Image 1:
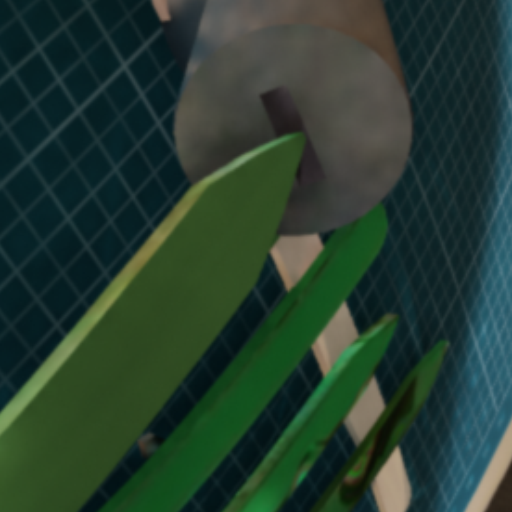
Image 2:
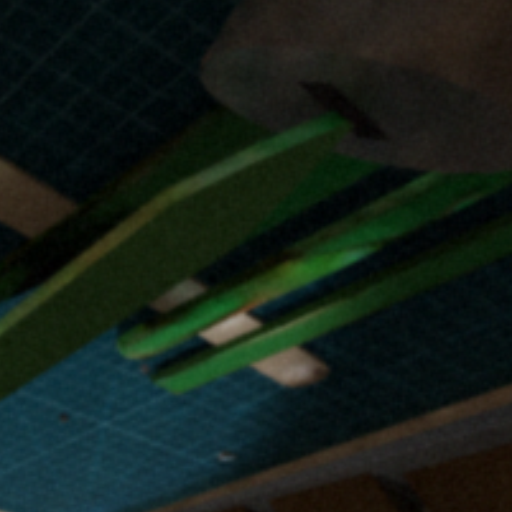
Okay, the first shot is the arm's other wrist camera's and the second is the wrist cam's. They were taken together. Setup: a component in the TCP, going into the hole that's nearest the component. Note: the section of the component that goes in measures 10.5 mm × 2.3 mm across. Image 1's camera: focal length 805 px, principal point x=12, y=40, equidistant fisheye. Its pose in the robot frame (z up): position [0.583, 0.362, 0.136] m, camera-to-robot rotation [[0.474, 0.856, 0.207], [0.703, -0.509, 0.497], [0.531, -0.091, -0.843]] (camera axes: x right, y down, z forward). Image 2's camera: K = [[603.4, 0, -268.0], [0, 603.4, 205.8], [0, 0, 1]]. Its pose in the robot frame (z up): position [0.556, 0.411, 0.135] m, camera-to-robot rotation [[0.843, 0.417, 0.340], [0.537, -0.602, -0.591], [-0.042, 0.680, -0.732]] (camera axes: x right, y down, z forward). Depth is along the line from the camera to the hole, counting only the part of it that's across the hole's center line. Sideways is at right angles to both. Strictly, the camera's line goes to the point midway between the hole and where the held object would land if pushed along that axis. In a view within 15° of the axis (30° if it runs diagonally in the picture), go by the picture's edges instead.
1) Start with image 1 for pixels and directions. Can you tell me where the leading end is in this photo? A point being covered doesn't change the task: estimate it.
x=296, y=136

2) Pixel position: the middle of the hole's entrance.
x=293, y=137

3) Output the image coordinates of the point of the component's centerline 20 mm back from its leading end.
x=187, y=277

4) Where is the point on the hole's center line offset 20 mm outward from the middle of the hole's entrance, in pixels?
x=287, y=265

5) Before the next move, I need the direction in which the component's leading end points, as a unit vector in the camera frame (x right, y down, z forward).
[0.65, -0.50, 0.57]

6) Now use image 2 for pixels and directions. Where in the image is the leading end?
x=343, y=117

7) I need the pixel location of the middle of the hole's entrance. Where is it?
x=344, y=111

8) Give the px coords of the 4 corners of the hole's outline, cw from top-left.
x=294, y=80, x=332, y=83, x=393, y=141, x=355, y=136

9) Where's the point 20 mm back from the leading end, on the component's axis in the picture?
x=147, y=252

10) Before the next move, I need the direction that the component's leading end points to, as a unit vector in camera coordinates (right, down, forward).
[0.54, -0.66, -0.53]

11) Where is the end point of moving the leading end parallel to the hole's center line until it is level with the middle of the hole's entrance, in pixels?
x=349, y=110

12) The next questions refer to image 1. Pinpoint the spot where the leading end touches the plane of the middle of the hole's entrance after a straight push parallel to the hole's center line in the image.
x=296, y=132

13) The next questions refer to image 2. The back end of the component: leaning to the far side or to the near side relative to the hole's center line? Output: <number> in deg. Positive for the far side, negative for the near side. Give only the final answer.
15

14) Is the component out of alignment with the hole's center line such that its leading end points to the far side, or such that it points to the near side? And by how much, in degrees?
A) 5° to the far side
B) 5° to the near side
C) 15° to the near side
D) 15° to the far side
C

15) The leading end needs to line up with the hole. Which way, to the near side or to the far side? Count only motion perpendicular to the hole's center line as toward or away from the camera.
Far side

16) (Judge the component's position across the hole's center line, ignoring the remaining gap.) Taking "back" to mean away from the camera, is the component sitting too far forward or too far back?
too far forward

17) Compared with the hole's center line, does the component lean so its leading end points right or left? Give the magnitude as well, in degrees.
Right, 22°

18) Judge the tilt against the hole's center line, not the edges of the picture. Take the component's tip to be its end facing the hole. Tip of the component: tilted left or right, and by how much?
Right by 22°

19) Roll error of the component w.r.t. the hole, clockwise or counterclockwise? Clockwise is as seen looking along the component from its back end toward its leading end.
Counterclockwise
